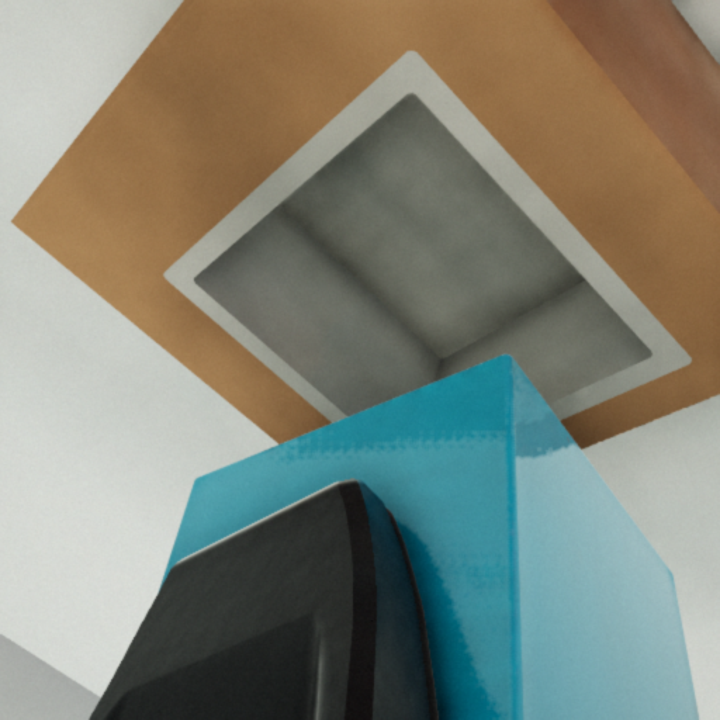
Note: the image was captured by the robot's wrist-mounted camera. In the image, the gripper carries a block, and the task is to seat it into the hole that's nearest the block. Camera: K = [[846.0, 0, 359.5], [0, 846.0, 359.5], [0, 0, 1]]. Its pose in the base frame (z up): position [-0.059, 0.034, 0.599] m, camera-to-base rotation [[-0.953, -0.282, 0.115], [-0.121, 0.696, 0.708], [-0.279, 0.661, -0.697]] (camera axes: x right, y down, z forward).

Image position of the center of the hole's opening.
x=408, y=315

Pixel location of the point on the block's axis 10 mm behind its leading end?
x=432, y=603

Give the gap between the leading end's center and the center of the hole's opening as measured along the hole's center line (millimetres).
20 mm

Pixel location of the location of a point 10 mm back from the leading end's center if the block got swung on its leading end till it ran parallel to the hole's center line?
x=415, y=601

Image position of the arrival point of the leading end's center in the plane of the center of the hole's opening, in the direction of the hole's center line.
x=469, y=402

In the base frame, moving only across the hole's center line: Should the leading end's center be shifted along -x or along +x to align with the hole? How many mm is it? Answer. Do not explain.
+x, 10 mm

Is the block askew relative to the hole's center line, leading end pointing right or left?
left

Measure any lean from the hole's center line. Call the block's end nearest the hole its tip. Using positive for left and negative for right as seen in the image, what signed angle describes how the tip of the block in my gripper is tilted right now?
9.7°

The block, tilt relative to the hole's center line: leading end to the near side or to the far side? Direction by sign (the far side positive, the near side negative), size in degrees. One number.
+1.9

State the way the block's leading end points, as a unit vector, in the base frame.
[0.17, 0.03, -0.99]

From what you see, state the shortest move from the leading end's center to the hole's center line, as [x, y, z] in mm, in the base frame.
[10.1, -11.6, 0.0]

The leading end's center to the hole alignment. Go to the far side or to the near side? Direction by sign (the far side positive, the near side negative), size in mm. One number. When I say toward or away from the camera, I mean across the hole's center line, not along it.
-11

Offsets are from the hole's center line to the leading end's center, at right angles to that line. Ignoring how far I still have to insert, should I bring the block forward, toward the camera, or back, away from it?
I should bring it forward.

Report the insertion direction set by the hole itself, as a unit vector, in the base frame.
[0.00, 0.00, -1.00]

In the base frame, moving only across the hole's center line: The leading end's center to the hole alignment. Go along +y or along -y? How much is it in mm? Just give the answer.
-y, 12 mm

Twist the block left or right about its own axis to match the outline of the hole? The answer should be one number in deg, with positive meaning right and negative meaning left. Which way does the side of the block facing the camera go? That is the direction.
-11.8
